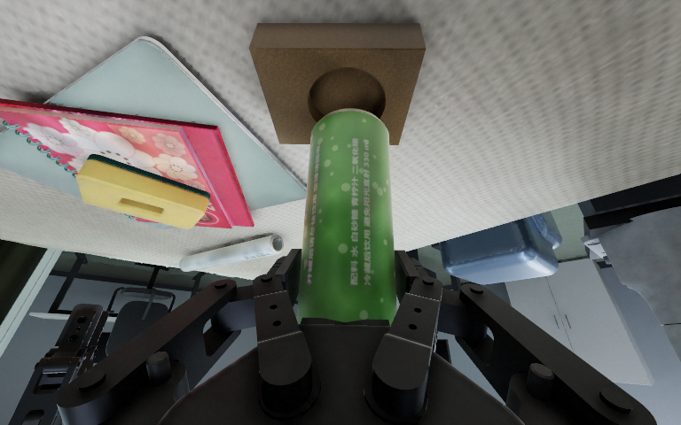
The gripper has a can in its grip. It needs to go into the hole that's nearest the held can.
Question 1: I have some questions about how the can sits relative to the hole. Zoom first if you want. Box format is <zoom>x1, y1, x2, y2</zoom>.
<zoom>80, 0, 500, 420</zoom>
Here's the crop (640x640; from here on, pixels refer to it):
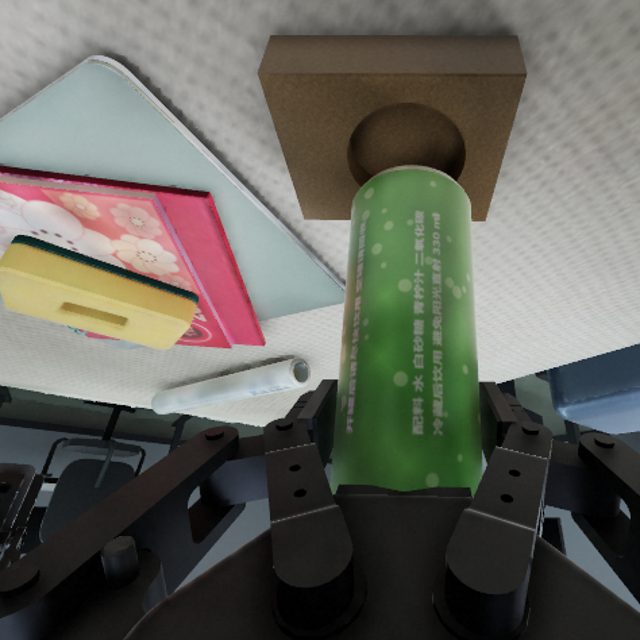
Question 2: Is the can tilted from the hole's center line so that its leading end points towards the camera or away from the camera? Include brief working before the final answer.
Leading end at x=411, y=200
50 mm back along its center line: x=409, y=296
If it were straight, that would be at x=410, y=287
The difference has a component of 9.9 px away from the camera
At about 1.28 px/mm, that's 9.9 / 1.28 = 7.7 mm
Its back end leans asin(7.7 / 50) = 9° that way, so its leading end points towards the camera
Final answer: Towards
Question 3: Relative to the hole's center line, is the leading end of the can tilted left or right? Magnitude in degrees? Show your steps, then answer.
Leading end at x=411, y=200
50 mm back along its center line: x=409, y=296
If it were straight, that would be at x=410, y=287
The difference has a component of 1.0 px left
At about 2.34 px/mm, that's 1.0 / 2.34 = 0.4 mm
Its back end leans asin(0.4 / 50) = 0° that way
Final answer: 0°
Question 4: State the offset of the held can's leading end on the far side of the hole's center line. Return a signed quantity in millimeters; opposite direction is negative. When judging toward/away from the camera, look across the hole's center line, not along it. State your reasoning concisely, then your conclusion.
Leading end at x=411, y=200, hole at x=406, y=161
Gap along the axis ≈ 18.4 mm
Pushed straight in, it lands at x=411, y=174
Its miss has a component of 13.1 px away from the camera
Scale that way ≈ 1.7 px/mm
Offset = 13.1 / 1.7 = 7.7 mm
Final answer: 7.7
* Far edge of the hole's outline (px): x=406, y=205
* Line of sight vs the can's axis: 53°
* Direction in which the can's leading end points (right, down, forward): [0.03, -0.95, 0.33]
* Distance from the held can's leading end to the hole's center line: 8.1 mm
